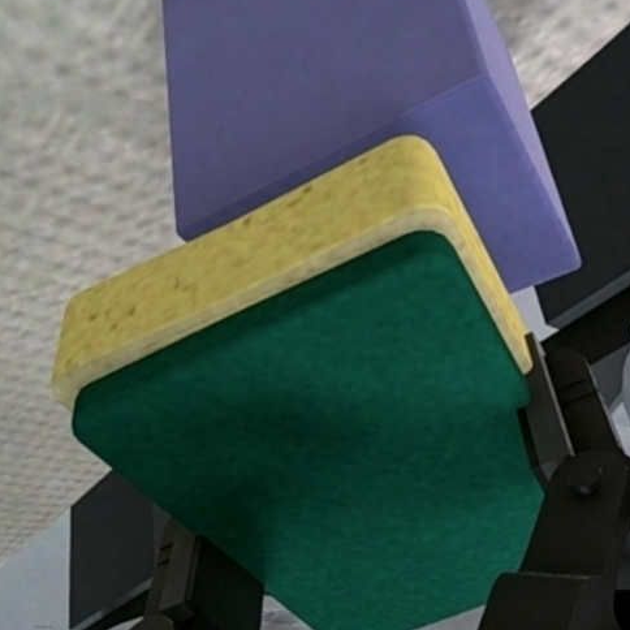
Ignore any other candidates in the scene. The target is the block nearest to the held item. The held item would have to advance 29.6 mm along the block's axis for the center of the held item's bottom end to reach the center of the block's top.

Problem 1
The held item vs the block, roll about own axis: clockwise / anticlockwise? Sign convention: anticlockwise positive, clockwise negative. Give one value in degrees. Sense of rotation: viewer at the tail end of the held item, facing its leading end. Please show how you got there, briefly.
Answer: Across its leading end, its midline runs from (214, 449) to (523, 319)
Matched to the block, that would run from (216, 451) to (521, 316)
So it's rolled about 1° clockwise
So: -1

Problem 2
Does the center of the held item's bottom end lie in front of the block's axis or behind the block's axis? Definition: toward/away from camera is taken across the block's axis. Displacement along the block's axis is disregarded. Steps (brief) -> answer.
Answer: Leading end at (361, 387), block at (393, 251)
Gap along the axis ≈ 29.6 mm
Pushed straight on, it lands at (341, 273)
Its miss has a component of 11.9 px away from the viewer
Scale that way ≈ 2.56 px/mm
Offset = 11.9 / 2.56 = 4.6 mm
So: Behind

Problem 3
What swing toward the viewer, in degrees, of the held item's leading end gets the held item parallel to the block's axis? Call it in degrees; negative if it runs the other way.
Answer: 15

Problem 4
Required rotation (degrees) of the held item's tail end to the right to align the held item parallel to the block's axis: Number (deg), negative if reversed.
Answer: 1

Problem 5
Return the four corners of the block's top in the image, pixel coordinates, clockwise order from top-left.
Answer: (159, 229), (491, 76), (585, 269), (329, 366)

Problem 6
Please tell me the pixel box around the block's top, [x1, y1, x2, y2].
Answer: [159, 76, 585, 366]

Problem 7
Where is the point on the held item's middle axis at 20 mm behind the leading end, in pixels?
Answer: (372, 462)

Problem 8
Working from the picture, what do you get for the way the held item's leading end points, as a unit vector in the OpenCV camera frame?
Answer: [-0.11, -0.70, 0.71]

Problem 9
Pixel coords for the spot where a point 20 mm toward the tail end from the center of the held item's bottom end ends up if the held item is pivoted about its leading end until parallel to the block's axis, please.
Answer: (376, 475)
